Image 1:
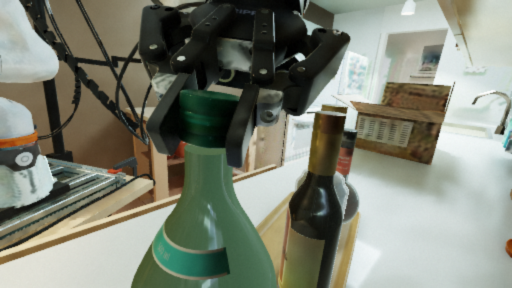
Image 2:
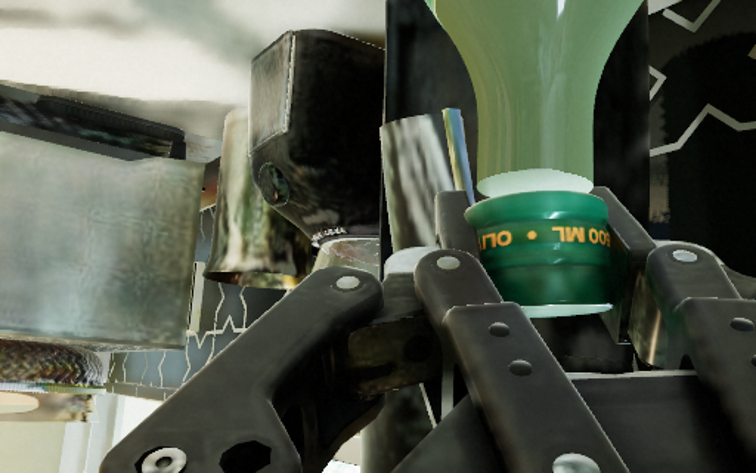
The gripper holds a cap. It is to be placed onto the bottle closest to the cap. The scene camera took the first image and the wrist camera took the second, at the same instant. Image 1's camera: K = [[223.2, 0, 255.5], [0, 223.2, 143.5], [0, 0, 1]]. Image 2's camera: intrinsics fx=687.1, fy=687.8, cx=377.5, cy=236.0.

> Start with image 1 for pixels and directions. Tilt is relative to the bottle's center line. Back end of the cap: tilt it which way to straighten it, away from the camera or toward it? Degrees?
Away from the camera, 2°

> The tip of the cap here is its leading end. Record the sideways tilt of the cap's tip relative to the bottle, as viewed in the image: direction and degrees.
Left, 4°

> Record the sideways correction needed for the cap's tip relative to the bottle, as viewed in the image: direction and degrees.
Right, 4°
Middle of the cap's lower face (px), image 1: (209, 139)
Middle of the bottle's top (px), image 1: (209, 147)
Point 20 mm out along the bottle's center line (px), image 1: (210, 108)
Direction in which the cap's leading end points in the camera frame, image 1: [-0.15, 0.95, 0.29]
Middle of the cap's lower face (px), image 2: (533, 207)
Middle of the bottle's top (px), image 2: (533, 187)
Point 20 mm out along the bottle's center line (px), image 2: (533, 276)
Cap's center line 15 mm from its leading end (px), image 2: (538, 274)
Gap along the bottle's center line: 4.4 mm
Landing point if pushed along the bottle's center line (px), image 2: (533, 188)
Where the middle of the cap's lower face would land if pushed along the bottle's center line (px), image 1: (209, 147)

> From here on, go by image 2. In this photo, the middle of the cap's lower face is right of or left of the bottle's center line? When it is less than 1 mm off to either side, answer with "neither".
neither

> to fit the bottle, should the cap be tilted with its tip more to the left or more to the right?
right
